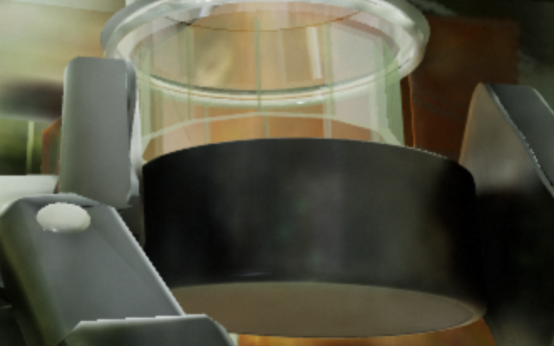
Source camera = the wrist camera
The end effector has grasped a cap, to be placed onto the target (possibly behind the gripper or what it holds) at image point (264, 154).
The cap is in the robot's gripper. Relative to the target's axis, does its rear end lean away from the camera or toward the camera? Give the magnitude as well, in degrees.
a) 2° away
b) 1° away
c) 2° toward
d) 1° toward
a
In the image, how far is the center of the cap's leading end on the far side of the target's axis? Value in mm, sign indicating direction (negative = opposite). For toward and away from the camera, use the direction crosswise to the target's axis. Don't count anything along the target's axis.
-11
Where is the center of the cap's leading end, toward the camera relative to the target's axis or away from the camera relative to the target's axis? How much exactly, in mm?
toward, 11 mm
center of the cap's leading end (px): [299, 180]
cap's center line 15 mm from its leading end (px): [302, 311]
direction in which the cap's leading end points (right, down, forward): [0.04, -0.95, 0.31]
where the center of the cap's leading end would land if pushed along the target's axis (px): [298, 128]
